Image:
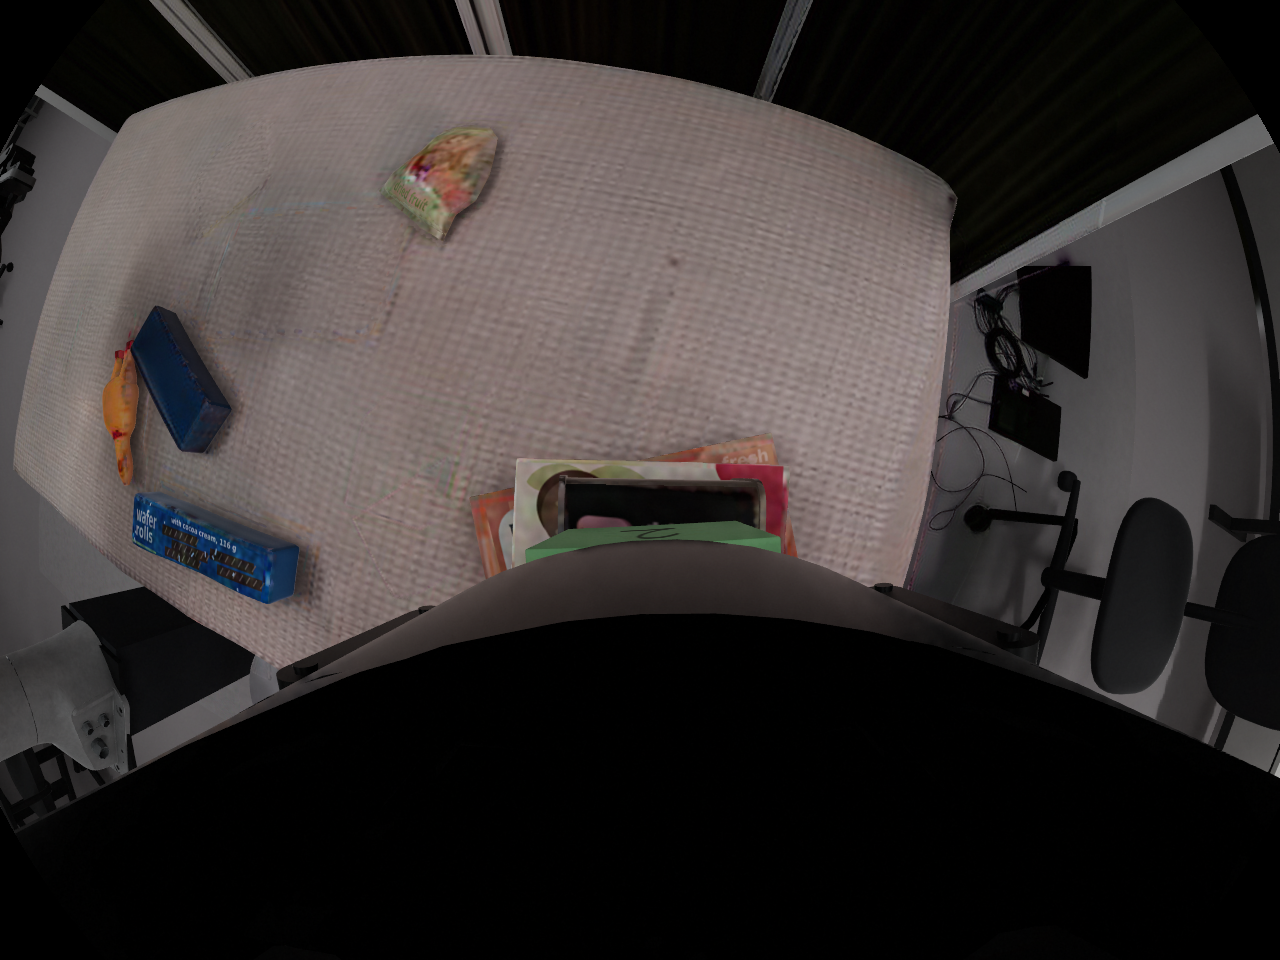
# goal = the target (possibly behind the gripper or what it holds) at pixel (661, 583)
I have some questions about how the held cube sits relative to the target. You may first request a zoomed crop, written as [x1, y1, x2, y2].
[500, 340, 870, 710]
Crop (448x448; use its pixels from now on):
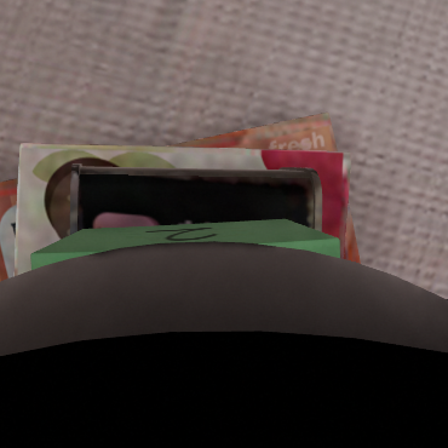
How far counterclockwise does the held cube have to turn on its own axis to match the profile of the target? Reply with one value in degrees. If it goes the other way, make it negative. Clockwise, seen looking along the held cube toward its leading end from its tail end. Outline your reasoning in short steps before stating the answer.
Across its leading end, its midline runs from (87, 329) to (290, 319)
Matched to the target, that would run from (87, 322) to (290, 325)
So it's rolled about 4° counterclockwise
Answer: -4
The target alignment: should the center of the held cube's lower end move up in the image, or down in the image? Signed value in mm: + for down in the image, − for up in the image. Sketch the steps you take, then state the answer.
Leading end at (189, 325), target at (195, 295)
Gap along the axis ≈ 8.5 mm
Pushed straight on, it lands at (187, 319)
Its miss has a component of 24.3 px down in the image
Scale that way ≈ 2.75 px/mm
Offset = 24.3 / 2.75 = 8.8 mm
Answer: -8.8
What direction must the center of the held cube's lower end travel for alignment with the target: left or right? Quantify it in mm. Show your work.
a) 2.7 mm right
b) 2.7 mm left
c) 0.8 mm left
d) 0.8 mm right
Leading end at (189, 325), target at (195, 295)
Gap along the axis ≈ 8.5 mm
Pushed straight on, it lands at (187, 319)
Its miss has a component of 7.8 px left
Scale that way ≈ 2.85 px/mm
Offset = 7.8 / 2.85 = 2.7 mm
Answer: a
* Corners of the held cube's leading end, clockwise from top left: (81, 228), (287, 218), (291, 412), (95, 421)
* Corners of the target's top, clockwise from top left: (68, 181), (322, 185), (312, 394), (69, 396)
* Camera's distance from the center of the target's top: 21.1 cm
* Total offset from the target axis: 9.2 mm
